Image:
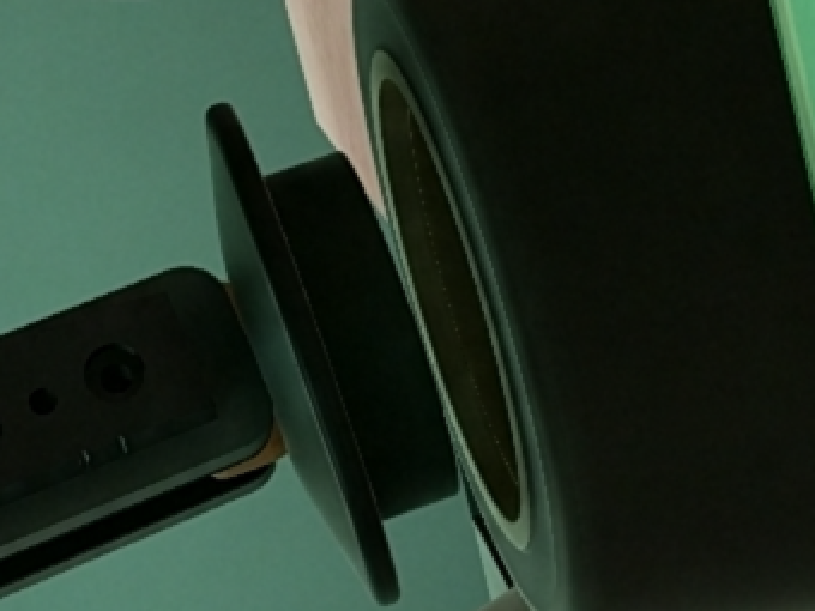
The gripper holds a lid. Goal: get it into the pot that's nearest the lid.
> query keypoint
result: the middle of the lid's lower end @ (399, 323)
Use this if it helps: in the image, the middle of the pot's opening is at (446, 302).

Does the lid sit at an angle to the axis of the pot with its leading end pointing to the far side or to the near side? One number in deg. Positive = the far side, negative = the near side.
-1
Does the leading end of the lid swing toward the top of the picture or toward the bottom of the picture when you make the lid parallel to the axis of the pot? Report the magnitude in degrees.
3 degrees down
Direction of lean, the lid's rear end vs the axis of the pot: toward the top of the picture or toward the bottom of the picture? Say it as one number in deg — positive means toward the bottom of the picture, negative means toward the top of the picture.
+3
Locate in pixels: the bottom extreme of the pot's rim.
(509, 523)
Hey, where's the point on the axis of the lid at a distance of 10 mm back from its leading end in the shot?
(317, 351)
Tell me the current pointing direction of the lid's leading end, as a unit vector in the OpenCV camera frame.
[0.94, -0.33, 0.05]
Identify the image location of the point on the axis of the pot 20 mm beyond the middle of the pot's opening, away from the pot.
(282, 350)
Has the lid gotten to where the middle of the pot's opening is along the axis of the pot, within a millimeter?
no
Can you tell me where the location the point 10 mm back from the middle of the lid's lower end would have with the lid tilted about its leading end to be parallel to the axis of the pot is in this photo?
(316, 347)
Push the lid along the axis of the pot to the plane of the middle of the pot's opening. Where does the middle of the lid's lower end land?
(450, 308)
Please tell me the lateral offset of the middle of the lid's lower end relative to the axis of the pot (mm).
2.2
